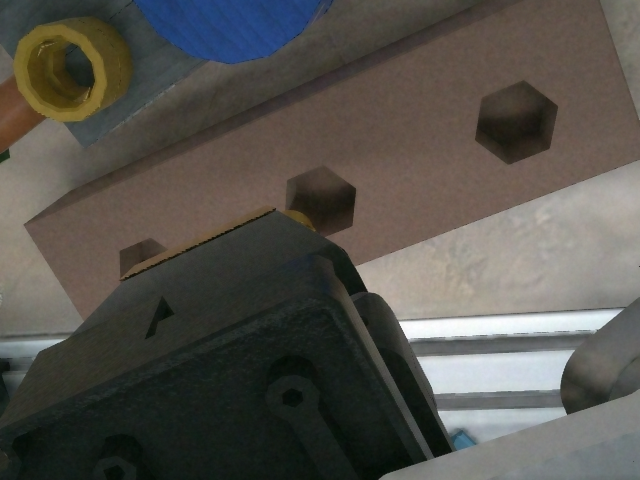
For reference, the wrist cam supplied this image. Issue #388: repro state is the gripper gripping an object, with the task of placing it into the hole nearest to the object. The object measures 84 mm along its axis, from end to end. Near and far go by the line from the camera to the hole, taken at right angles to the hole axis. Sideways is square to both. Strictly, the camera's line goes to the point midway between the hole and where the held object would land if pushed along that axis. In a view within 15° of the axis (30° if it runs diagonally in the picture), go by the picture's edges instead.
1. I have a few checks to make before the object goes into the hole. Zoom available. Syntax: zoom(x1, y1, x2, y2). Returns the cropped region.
zoom(240, 100, 420, 280)
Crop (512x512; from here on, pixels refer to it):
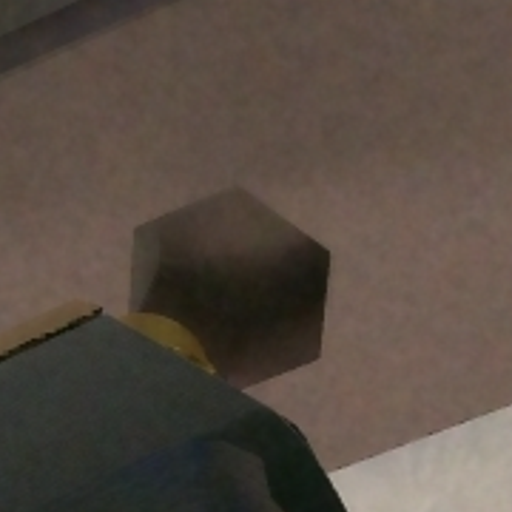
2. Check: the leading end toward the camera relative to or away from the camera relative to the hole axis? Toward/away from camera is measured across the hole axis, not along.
Toward
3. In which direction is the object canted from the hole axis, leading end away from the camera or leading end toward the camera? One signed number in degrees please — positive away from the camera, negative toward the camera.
-1
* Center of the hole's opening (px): (227, 293)
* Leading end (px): (143, 366)
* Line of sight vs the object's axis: 25°
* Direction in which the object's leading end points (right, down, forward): [0.01, -0.43, 0.90]
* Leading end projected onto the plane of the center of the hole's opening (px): (190, 263)
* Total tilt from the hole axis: 8°
